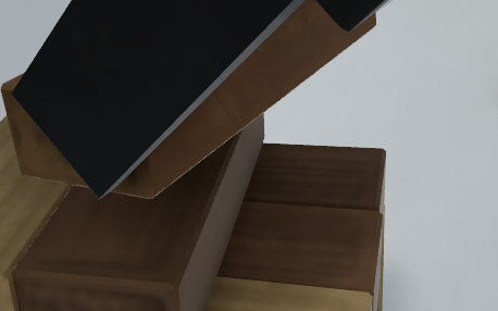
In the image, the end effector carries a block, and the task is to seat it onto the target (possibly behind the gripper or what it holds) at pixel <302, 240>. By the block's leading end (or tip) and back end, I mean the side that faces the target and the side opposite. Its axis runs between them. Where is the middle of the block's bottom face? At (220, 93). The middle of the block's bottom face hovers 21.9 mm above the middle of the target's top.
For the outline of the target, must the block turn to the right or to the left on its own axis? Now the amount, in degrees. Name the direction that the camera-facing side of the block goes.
Right, 19°
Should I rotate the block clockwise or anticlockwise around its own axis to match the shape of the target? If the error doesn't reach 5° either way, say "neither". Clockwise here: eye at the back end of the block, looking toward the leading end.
Anticlockwise
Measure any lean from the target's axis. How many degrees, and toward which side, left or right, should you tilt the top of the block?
4 degrees, right
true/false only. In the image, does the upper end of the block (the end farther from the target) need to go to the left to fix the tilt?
false
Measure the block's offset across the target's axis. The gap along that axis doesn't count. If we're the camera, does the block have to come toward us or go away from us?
toward us
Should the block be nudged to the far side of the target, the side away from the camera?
No
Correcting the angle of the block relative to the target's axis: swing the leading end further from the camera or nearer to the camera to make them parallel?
Further
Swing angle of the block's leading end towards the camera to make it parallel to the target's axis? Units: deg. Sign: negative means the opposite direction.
-3
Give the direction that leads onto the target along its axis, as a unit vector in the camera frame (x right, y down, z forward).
[0.11, 0.89, 0.45]
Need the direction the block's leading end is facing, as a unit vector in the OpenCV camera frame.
[0.18, 0.90, 0.39]
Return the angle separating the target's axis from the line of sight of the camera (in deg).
57°
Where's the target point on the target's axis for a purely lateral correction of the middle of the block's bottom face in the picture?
(300, 109)
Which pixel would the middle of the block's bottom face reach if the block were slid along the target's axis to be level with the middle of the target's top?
(228, 217)
